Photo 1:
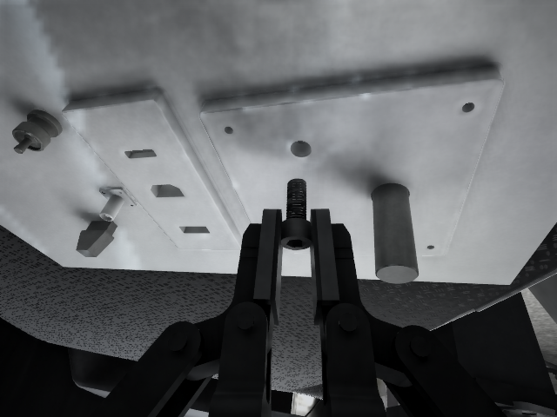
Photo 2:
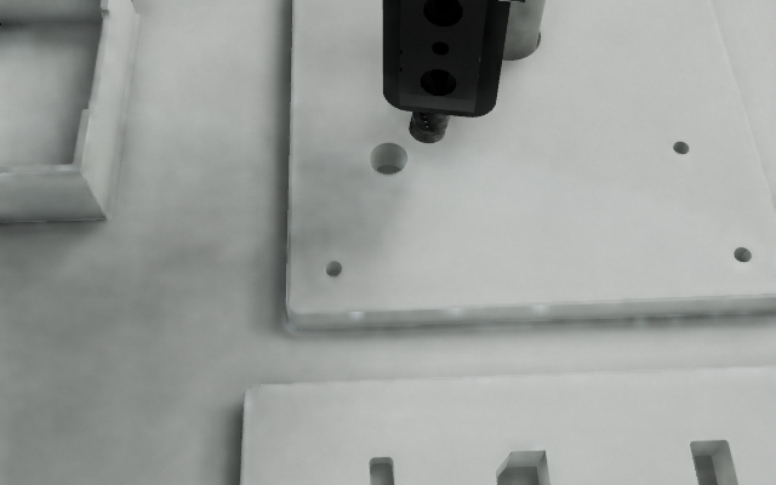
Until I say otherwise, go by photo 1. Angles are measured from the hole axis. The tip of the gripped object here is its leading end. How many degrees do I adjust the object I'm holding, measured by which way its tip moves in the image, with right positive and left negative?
6.8°
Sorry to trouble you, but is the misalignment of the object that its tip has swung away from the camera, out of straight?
No
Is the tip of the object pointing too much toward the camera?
Yes
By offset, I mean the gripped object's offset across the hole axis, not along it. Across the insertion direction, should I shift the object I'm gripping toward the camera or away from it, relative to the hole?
I should shift it toward the camera.
